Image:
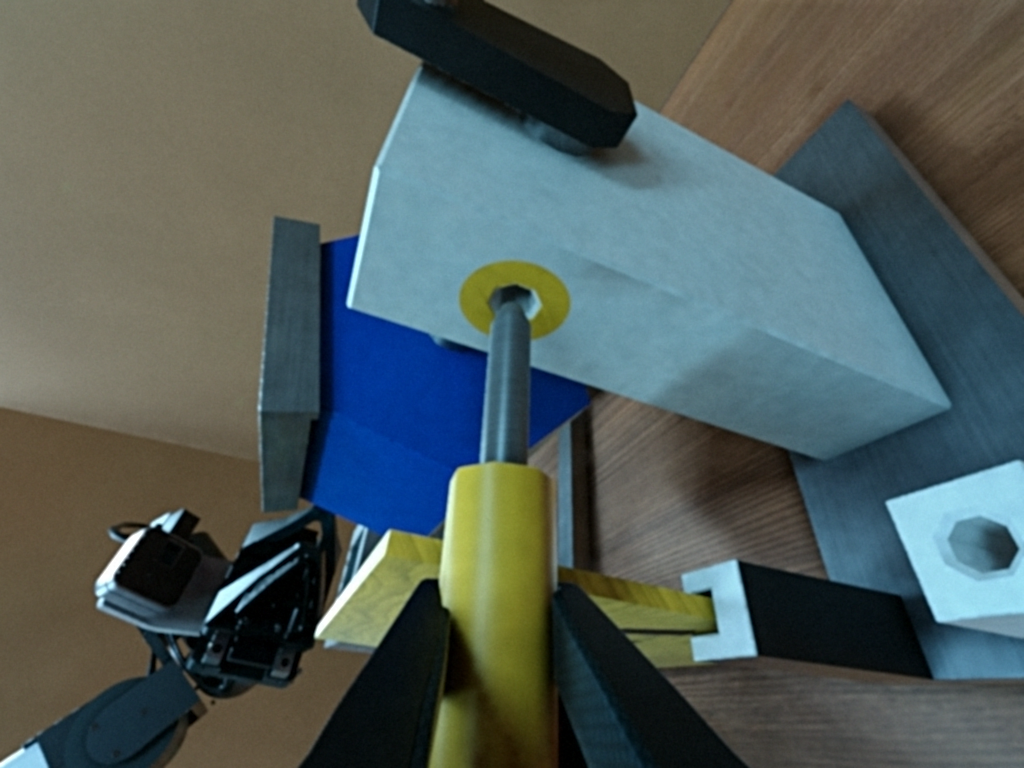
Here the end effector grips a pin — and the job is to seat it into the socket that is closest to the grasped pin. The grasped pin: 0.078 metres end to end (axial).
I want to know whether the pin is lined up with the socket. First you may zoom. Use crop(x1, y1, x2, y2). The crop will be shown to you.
crop(360, 170, 700, 510)
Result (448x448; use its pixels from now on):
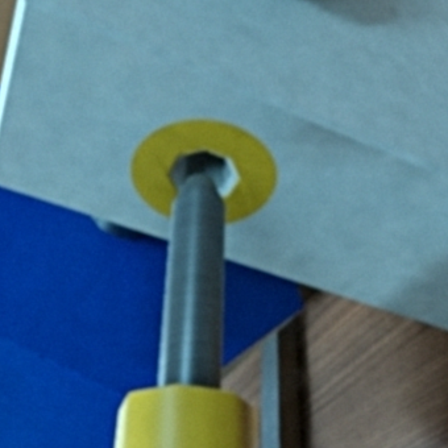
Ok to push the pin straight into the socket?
Not yet. Tilt the pin's back end 5° nearer to the camera, pivoting on its leading end. Move the pin 9.3 mm further from the camera. Then guide it straight in.
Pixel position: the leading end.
(200, 181)
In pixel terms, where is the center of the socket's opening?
(203, 177)
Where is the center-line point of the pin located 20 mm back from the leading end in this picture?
(194, 294)
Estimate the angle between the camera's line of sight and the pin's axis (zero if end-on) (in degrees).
50°
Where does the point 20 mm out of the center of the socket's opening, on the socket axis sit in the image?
(196, 268)
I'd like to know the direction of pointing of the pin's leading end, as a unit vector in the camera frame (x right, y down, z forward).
[0.04, -0.86, 0.51]
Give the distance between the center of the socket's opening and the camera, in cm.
10.9 cm
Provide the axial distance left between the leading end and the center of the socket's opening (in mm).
10.3 mm
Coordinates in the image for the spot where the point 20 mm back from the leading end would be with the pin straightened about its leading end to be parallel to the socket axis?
(192, 287)
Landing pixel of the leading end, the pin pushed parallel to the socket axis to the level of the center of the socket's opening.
(204, 136)
